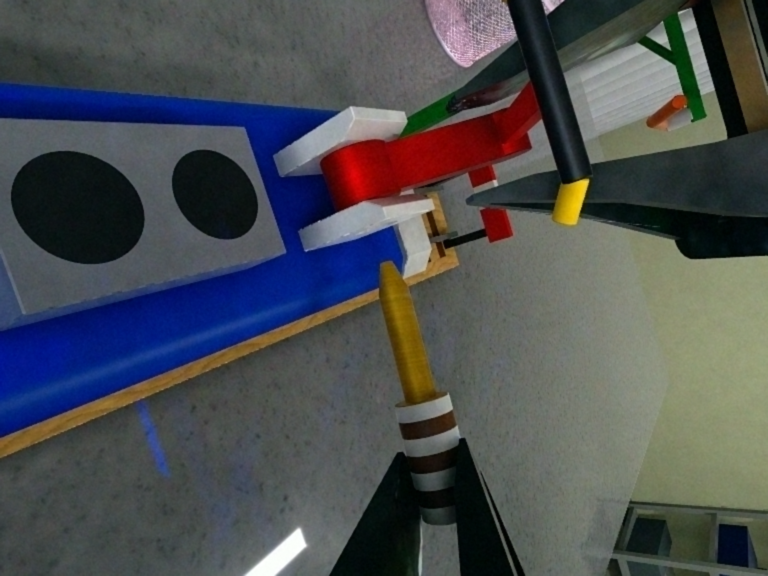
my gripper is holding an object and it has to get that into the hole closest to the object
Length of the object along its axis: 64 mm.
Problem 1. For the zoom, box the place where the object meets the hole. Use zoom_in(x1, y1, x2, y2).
zoom_in(290, 160, 520, 390)
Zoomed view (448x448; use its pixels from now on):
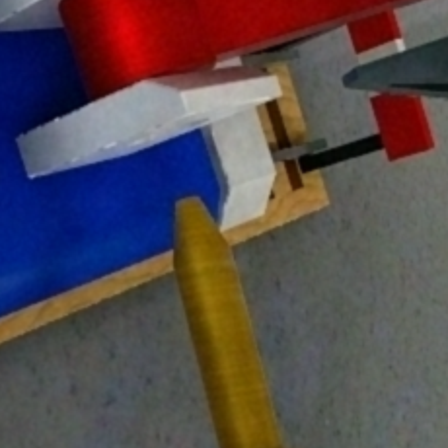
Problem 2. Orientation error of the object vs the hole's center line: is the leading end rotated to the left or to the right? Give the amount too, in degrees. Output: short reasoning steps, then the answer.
Leading end at (187, 199)
30 mm back along its center line: (244, 422)
If it were straight, that would be at (252, 413)
The difference has a component of 9.6 px to the left
At about 7.6 px/mm, that's 9.6 / 7.6 = 1.3 mm
Its tail end leans asin(1.3 / 30) = 2° that way, so its leading end points to the right
So: right, 2°
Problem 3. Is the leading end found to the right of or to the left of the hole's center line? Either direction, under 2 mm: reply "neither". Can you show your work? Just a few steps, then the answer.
Leading end at (187, 199), hole at (169, 130)
Gap along the axis ≈ 9.5 mm
Pushed straight in, it lands at (166, 130)
Its miss has a component of 3.2 px to the left
Scale that way ≈ 7.53 px/mm
Offset = 3.2 / 7.53 = 0.4 mm
So: neither
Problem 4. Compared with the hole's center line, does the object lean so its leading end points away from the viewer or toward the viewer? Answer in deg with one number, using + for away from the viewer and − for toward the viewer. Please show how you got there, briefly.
If it were straight, the object would be seen about 91° from end-on
It's seen about 80° from end-on
Its tail end leans 91 - 80 = 11° toward the viewer, so its leading end points away from the viewer
So: 11
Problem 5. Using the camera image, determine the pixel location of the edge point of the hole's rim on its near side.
(169, 128)
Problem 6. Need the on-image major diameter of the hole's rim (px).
75 px
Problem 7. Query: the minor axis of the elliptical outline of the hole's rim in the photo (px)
4 px
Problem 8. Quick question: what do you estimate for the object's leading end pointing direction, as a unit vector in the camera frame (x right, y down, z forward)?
[-0.25, -0.96, 0.12]
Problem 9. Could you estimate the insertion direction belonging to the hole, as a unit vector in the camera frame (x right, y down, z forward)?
[-0.29, -0.95, -0.07]
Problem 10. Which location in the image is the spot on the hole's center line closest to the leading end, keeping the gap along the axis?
(190, 198)
